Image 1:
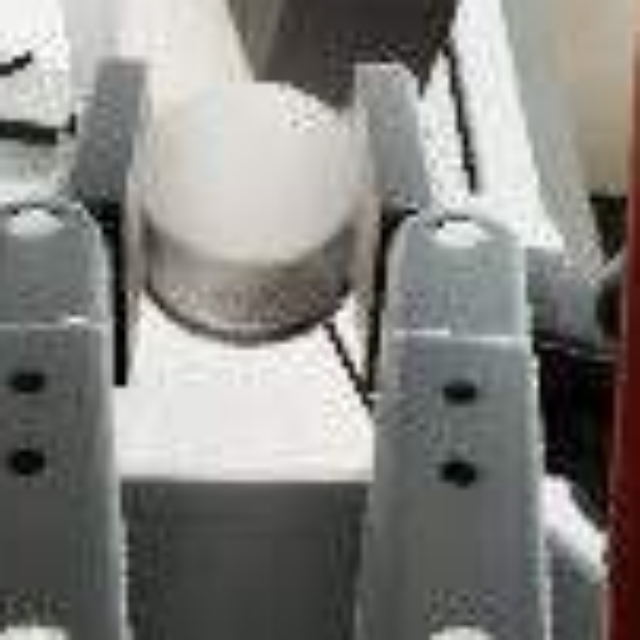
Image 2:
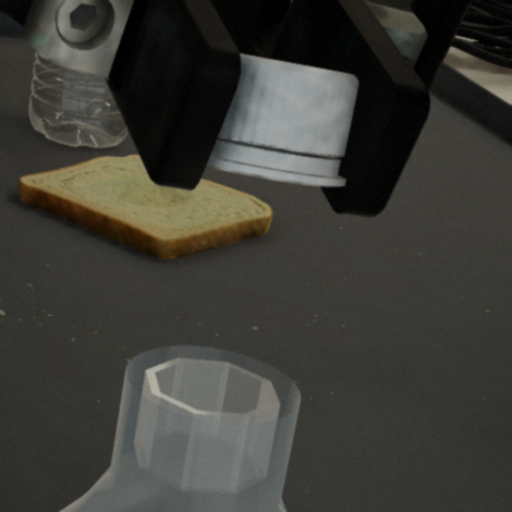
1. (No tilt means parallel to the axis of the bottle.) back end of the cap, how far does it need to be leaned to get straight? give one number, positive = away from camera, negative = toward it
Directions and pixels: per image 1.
+13°
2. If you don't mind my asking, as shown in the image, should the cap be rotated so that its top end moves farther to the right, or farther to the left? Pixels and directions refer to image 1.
Its top end should move 5° farther to the right.
